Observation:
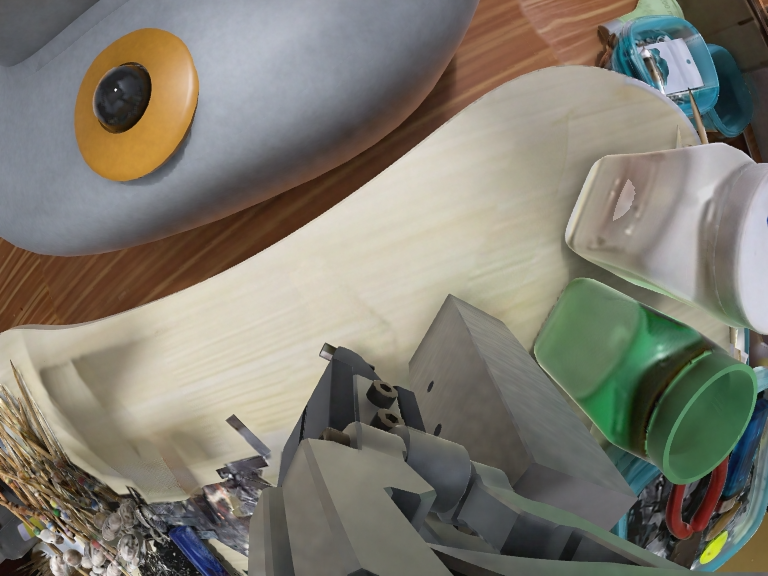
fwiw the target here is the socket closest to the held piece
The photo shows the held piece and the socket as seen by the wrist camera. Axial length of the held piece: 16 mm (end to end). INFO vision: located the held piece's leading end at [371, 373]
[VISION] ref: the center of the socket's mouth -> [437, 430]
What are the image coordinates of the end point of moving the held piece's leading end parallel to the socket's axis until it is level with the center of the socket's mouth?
[451, 410]
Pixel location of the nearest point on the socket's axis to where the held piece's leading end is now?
[358, 395]
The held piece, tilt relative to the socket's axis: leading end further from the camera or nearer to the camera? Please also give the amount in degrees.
4° further
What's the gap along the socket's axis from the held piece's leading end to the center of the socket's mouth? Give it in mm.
28 mm
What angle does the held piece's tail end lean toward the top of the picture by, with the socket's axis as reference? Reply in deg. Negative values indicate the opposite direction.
0
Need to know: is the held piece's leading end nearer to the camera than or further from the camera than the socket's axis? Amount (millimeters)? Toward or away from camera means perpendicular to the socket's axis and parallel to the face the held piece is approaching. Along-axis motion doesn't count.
4 mm nearer
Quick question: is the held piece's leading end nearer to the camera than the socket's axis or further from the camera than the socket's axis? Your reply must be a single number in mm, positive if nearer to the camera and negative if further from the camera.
+4
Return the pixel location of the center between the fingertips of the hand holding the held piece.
[345, 352]
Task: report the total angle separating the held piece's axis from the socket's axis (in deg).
4
